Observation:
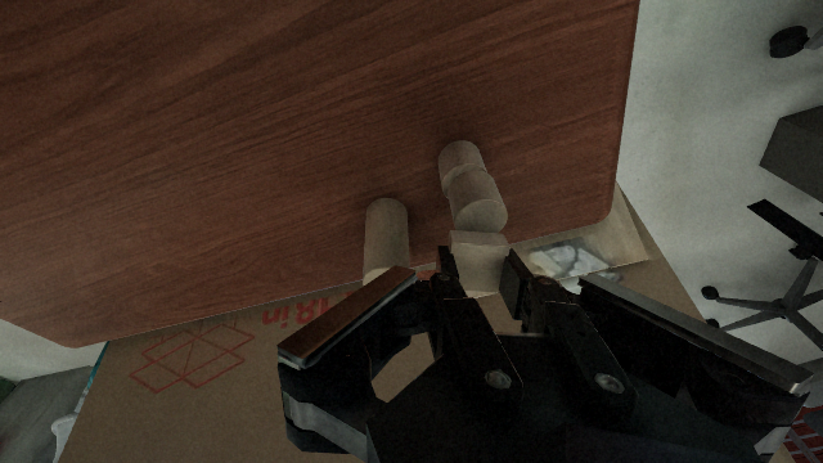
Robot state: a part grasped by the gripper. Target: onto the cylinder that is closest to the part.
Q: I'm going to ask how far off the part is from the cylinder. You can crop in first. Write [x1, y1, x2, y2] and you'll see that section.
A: [380, 160, 540, 320]
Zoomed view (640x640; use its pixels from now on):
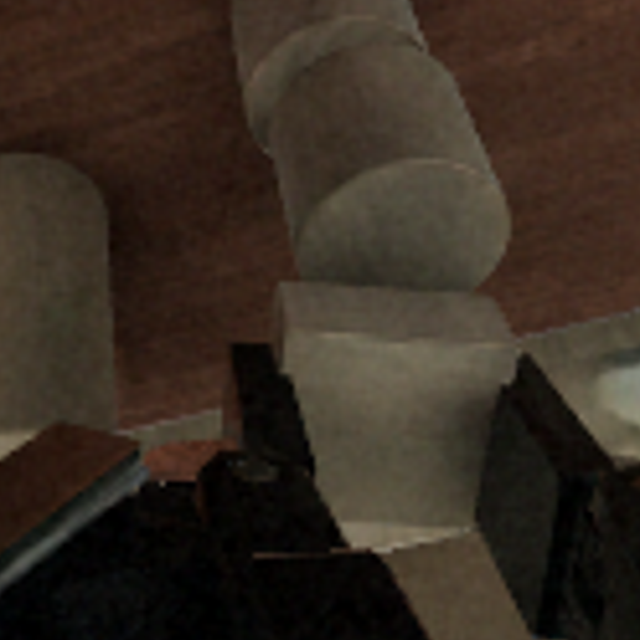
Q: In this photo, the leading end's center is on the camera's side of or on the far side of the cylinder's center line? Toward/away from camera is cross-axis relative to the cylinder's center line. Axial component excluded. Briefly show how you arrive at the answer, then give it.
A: Leading end at (369, 377), cylinder at (403, 248)
Gap along the axis ≈ 7.3 mm
Pushed straight on, it lands at (360, 341)
Its miss has a component of 79.7 px away from the camera
Scale that way ≈ 5.1 px/mm
Offset = 79.7 / 5.1 = 15.6 mm
So: far side
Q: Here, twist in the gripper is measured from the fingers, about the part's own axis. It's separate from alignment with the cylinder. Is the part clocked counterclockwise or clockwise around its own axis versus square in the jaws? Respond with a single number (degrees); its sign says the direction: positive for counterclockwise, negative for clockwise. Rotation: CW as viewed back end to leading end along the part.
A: -2
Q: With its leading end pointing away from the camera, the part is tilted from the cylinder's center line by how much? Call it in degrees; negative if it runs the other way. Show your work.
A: If it were straight, the part would be seen about 48° from end-on
It's seen about 33° from end-on
Its back end leans 48 - 33 = 15° towards the camera, so its leading end points away from the camera
So: 15
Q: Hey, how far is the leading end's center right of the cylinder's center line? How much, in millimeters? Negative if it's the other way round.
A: -9.1
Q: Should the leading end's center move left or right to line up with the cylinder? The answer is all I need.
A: right
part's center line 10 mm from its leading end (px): (379, 416)
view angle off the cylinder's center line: 42°
